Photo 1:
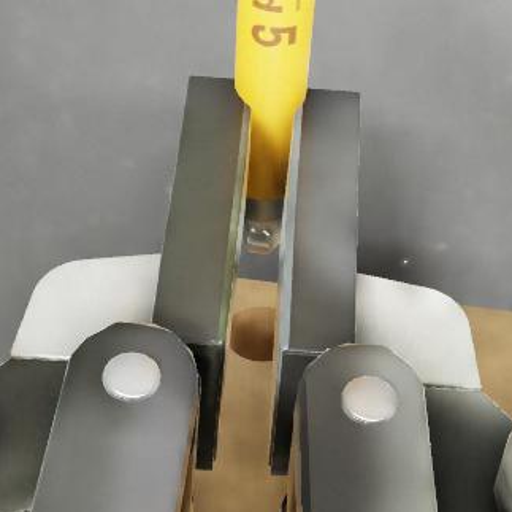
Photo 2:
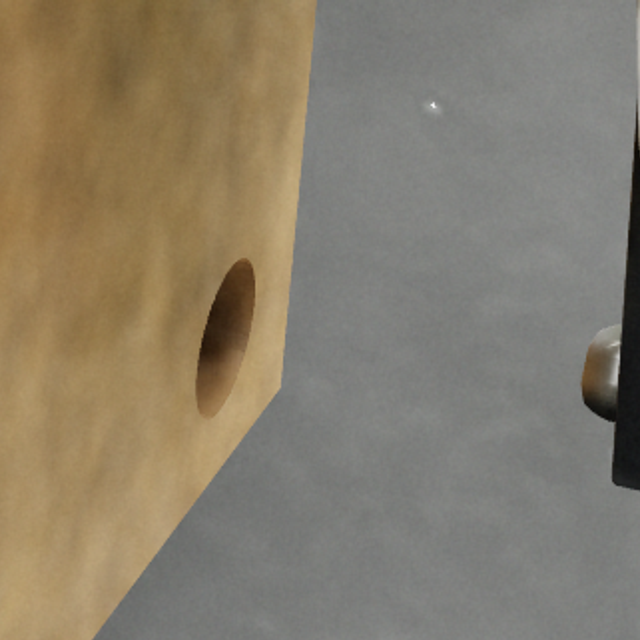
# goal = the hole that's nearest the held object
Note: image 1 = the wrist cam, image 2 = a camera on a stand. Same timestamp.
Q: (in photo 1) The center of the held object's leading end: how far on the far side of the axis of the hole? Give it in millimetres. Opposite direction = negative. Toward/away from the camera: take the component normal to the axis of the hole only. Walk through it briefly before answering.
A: Photo 1: leading end at [260, 242], hole at [261, 333]
Photo 2: leading end at [590, 366], hole at [226, 339]
Let g be the gap along the axis, d the offset away from photo 1's camera, and s the offset to the right in photo 1
s ≈ -0.7 mm
In photo 1 it looks 10.9 mm out along the axis: 0.65 g + 0.76 d = 10.9
In photo 2 it looks 20.1 mm out along the axis: 0.96 g + 0.16 d - 0.22 s = 20.1
Solving: g = 21.4 mm, d = -4.0 mm
=> -4.0
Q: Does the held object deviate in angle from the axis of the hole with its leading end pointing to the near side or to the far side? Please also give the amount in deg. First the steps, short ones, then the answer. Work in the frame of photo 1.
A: Leading end at [260, 242]
30 mm back along its center line: [272, 54]
If it were straight, that would be at [270, 43]
The difference has a component of 10.3 px to the near side
At about 5.99 px/mm, that's 10.3 / 5.99 = 1.7 mm
Its rear end leans asin(1.7 / 30) = 3° that way, so its leading end points to the far side
=> 3 degrees to the far side
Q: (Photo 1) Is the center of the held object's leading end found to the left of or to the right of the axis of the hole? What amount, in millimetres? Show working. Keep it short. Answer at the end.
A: Leading end at [260, 242], hole at [261, 333]
Gap along the axis ≈ 21.4 mm
Pushed straight in, it lands at [255, 356]
Its miss has a component of 5.3 px left
Scale that way ≈ 7.65 px/mm
Offset = 5.3 / 7.65 = 0.7 mm
=> 0.7 mm left
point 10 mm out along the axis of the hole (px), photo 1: [264, 282]
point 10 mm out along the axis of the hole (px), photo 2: [389, 380]
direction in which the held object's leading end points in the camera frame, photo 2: [-0.94, -0.22, 0.25]
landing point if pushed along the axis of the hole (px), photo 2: [232, 276]
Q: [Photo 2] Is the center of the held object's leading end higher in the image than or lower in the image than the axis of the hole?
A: higher
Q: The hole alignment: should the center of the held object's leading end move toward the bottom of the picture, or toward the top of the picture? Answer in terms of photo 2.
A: down
